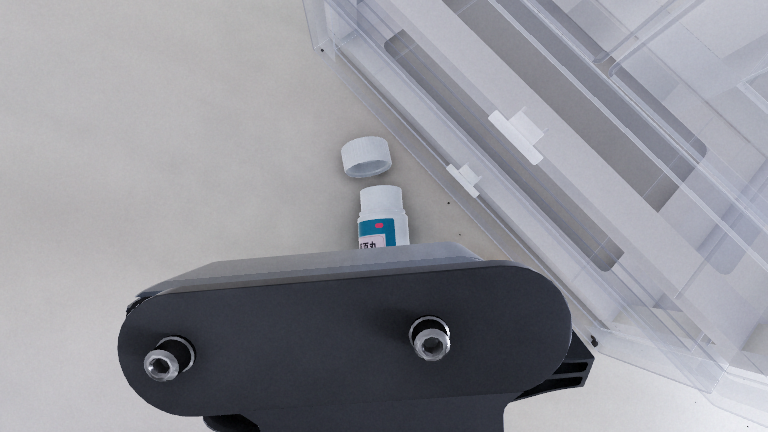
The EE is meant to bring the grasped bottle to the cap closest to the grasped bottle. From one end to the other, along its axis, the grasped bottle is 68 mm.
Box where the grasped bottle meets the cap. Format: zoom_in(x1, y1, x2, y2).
zoom_in(290, 110, 440, 260)
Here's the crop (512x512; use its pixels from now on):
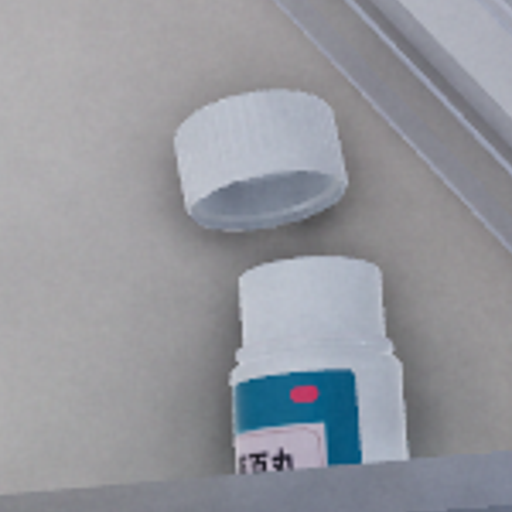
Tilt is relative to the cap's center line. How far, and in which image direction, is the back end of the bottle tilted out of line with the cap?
7° to the left
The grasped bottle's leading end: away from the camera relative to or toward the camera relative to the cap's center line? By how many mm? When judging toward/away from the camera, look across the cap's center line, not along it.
Hard to tell from this view: probably between 5.0 mm toward and 5.0 mm away. A closer look or another angle would help.
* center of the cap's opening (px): [268, 202]
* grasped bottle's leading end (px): [309, 277]
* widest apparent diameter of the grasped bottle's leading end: 140 px
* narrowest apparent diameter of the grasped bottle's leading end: 37 px
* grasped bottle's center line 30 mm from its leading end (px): [318, 413]
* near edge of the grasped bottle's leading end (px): [307, 257]
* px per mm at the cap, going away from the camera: 1.5
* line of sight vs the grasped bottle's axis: 75 deg
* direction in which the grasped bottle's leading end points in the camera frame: [-0.07, -0.98, 0.17]
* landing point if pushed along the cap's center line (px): [294, 200]
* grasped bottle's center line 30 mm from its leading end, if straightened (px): [337, 411]
